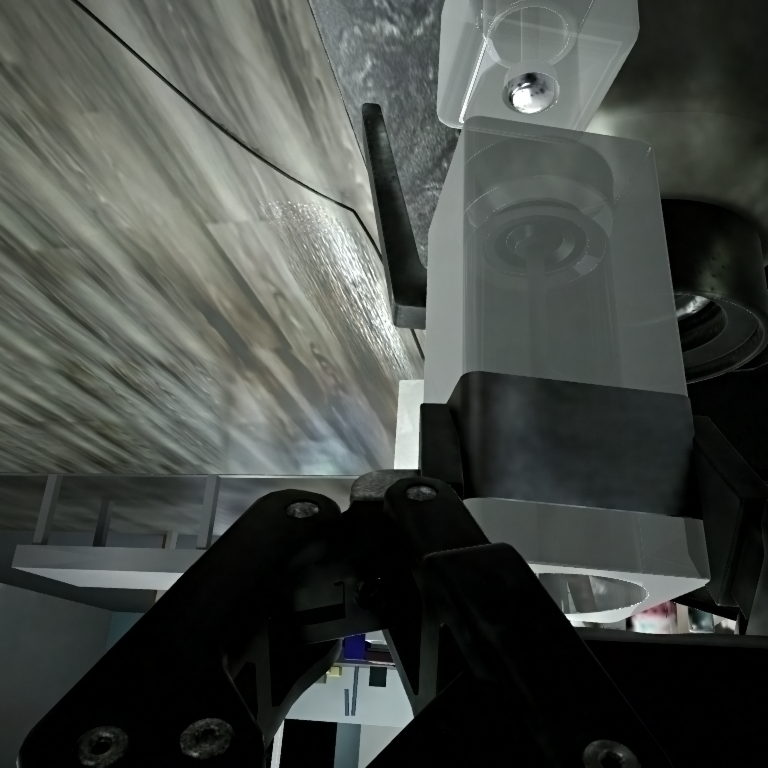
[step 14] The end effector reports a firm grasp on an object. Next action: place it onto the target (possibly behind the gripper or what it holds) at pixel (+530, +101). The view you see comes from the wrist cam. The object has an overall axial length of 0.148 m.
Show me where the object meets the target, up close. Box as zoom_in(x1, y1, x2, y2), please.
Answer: zoom_in(370, 70, 690, 390)
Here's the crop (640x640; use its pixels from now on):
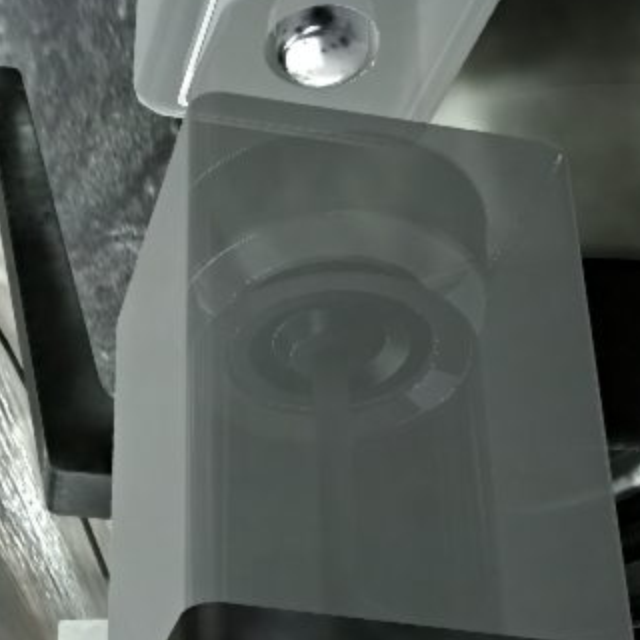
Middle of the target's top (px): (321, 63)
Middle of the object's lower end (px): (324, 243)
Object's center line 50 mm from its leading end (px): (339, 577)
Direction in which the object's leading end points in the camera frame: [0.05, -0.89, 0.45]
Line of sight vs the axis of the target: 47.4°
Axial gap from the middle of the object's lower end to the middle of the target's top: 34.2 mm
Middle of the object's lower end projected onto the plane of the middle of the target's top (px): (322, 41)
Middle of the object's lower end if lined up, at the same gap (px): (323, 263)
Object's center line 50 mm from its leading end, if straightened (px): (327, 590)
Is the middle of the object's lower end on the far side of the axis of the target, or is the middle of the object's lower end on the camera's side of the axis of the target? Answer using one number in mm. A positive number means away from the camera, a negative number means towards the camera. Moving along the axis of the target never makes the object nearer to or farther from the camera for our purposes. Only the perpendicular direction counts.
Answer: -4.5
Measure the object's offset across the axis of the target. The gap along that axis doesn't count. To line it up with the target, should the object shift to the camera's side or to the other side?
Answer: the other side
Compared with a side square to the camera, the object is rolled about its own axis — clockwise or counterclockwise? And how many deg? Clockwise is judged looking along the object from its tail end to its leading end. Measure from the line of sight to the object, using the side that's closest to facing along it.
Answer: Clockwise, 19.9°
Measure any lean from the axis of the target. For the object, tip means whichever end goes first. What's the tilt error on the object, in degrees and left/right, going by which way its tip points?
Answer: 1.6° left
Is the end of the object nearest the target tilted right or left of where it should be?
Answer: left
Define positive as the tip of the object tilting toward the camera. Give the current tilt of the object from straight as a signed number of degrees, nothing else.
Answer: -3.8
